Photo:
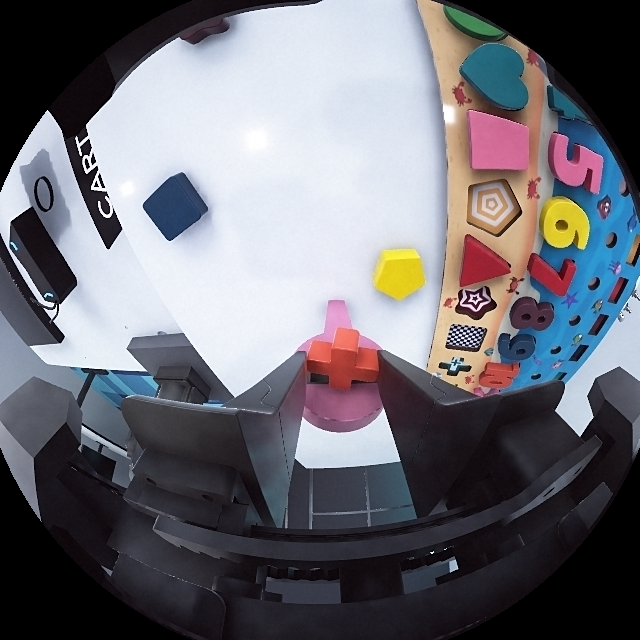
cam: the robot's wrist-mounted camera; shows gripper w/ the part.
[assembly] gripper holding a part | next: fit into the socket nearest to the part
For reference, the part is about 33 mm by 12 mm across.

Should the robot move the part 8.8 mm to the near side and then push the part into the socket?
No. That move goes the wrong way. Roll the part 12° counterclockwise, as seen from its rear end. Shift the part 8.8 mm to the far side. Then guide it straight in.
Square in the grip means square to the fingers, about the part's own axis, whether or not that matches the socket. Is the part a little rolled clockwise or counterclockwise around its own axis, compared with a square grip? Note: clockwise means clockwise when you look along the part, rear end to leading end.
Clockwise
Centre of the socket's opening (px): (342, 370)
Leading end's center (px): (340, 379)
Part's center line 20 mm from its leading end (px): (343, 356)
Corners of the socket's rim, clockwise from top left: (309, 359), (371, 358), (375, 380), (309, 382)
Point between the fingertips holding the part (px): (339, 361)
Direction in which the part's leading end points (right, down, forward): [-0.01, 0.71, 0.70]
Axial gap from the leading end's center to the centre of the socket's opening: 4.4 mm
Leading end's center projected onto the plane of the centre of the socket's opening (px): (339, 383)
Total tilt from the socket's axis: 0°
